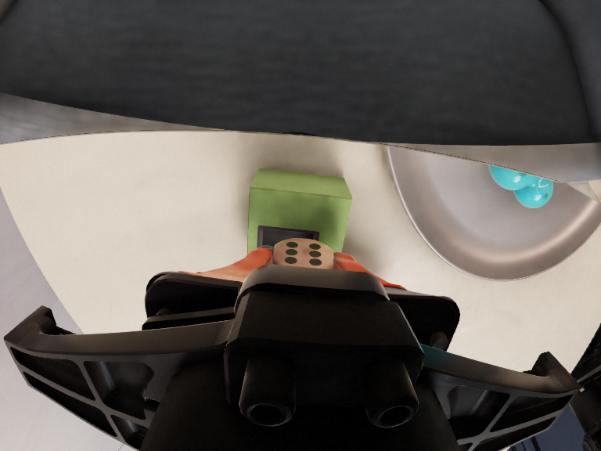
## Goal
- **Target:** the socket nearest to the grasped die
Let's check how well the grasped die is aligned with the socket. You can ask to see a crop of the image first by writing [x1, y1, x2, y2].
[210, 170, 360, 320]
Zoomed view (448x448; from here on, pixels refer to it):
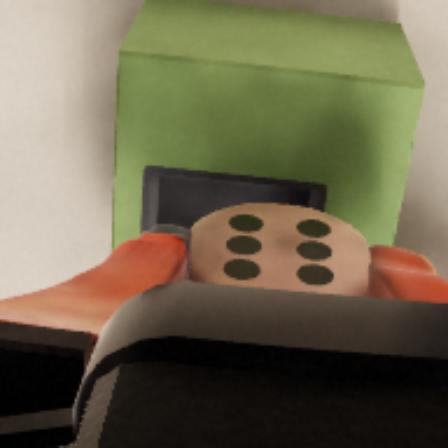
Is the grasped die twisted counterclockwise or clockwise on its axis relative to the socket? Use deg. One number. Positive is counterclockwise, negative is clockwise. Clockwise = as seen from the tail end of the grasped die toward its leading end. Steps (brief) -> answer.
Across its leading end, its midline runs from [193, 267] to [353, 280]
Matched to the socket, that would run from [193, 265] to [353, 282]
So it's rolled about 2° counterclockwise
Final answer: +2
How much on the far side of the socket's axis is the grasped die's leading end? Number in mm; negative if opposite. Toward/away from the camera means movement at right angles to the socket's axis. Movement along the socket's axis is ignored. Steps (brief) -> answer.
Leading end at [273, 274], socket at [227, 255]
Gap along the axis ≈ 10.6 mm
Pushed straight in, it lands at [274, 241]
Its miss has a component of 16.5 px to the near side
Scale that way ≈ 4.64 px/mm
Offset = 16.5 / 4.64 = 3.6 mm
Final answer: -3.6
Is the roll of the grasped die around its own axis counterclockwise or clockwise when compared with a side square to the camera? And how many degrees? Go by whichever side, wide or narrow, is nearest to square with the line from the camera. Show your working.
Across its leading end, its midline runs from [193, 267] to [353, 280]
Square to the camera, that would run from [193, 271] to [354, 277]
So it's rolled about 3° clockwise
Final answer: 3° clockwise
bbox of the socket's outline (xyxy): [143, 172, 320, 329]
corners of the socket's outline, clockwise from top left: [150, 172], [320, 190], [297, 329], [143, 313]
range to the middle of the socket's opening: 15.9 cm
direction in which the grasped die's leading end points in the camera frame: [0.02, -0.46, 0.89]
